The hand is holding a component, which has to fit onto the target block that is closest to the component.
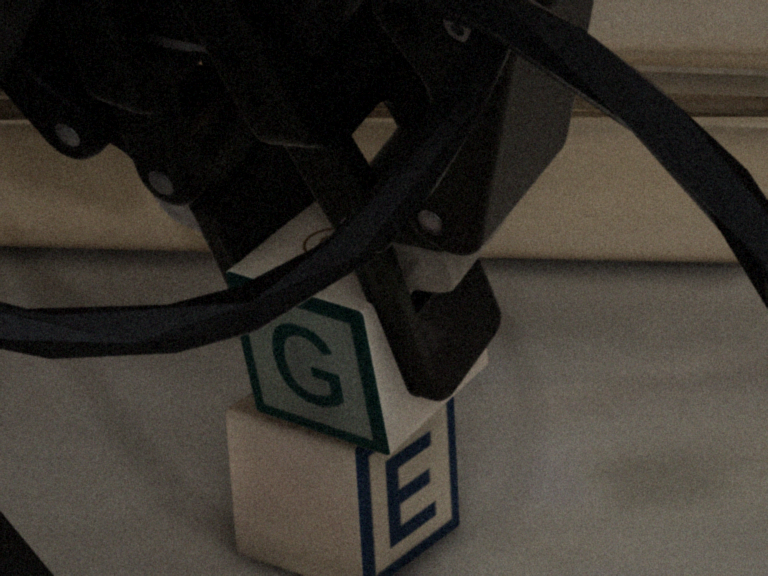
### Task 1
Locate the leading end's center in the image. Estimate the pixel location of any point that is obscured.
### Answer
[373, 388]

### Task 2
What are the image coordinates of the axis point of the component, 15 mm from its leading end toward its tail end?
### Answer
[359, 318]

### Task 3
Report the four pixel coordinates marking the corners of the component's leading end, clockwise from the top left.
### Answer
[254, 412], [358, 322], [491, 363], [389, 458]

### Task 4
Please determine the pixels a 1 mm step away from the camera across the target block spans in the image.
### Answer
2.5

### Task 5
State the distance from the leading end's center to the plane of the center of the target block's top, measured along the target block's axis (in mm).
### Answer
6.0

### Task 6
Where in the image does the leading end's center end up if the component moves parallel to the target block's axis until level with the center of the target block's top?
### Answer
[375, 418]

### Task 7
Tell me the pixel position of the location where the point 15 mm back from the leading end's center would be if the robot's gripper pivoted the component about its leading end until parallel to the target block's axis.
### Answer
[368, 310]

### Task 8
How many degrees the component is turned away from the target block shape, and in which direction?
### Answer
3° clockwise

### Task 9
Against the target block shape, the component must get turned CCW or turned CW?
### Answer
CCW

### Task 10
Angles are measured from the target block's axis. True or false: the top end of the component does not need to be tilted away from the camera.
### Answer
False

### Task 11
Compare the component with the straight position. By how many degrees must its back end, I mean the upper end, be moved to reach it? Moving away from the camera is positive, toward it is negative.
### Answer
+9°

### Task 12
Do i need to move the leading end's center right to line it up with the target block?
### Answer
No

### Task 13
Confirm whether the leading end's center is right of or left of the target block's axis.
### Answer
Right

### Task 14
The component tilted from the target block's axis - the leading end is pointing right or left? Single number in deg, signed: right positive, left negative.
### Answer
6

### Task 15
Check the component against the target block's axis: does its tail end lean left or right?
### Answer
Left

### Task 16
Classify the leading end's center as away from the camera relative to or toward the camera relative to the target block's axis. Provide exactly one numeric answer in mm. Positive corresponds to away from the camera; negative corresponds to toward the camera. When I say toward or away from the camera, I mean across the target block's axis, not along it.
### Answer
-10.4

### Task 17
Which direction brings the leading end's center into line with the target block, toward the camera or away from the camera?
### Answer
Away
